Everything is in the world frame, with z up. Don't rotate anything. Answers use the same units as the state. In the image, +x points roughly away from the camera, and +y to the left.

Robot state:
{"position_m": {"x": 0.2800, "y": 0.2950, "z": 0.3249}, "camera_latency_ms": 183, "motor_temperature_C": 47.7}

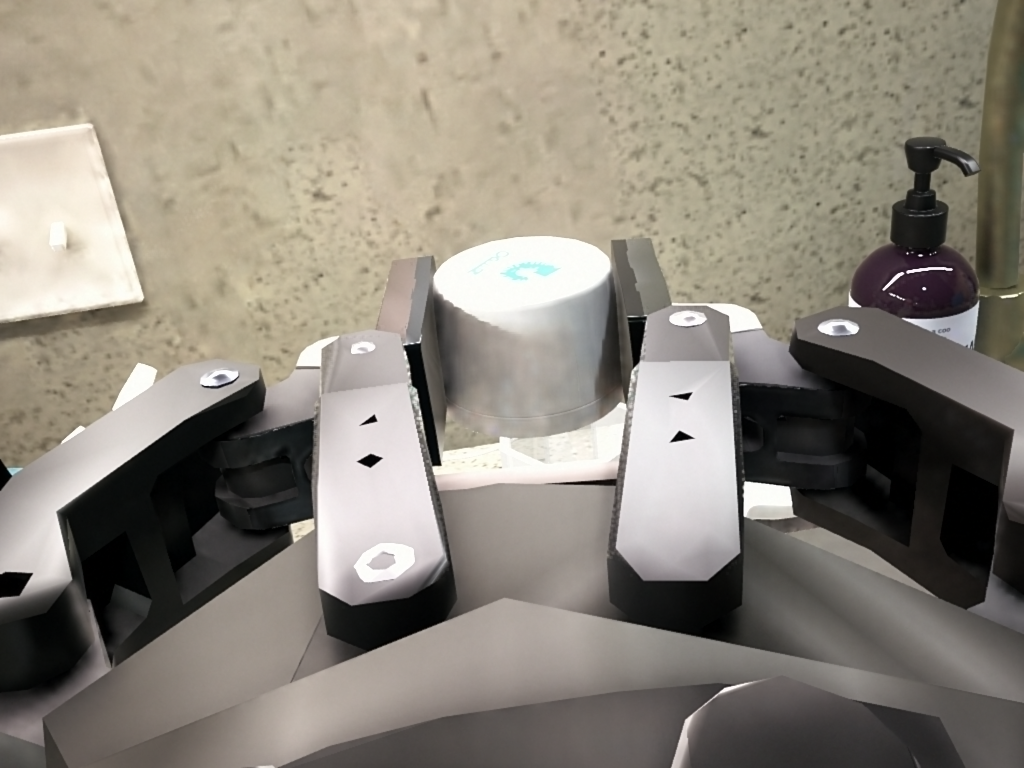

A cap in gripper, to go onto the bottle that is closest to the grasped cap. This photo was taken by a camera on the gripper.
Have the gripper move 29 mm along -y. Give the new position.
{"x": 0.2800, "y": 0.2660, "z": 0.3249}
